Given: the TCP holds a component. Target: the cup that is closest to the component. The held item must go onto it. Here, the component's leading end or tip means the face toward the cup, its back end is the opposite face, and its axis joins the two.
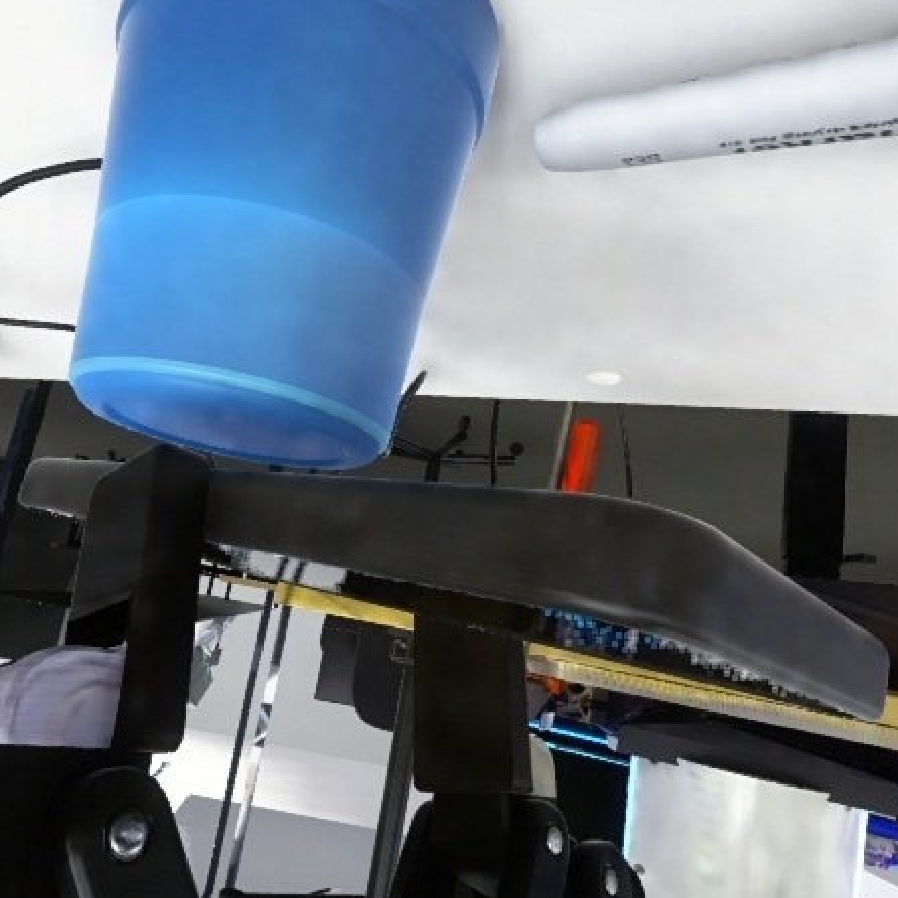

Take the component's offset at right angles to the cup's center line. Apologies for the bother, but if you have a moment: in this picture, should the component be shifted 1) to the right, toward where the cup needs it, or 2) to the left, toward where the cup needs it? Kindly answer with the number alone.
2

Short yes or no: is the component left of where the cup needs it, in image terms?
No

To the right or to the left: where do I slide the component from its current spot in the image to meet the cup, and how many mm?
To the left, 26 mm

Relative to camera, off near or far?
Near

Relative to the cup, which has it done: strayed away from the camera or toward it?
toward

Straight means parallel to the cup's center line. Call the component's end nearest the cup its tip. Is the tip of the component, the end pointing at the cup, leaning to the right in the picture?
Yes
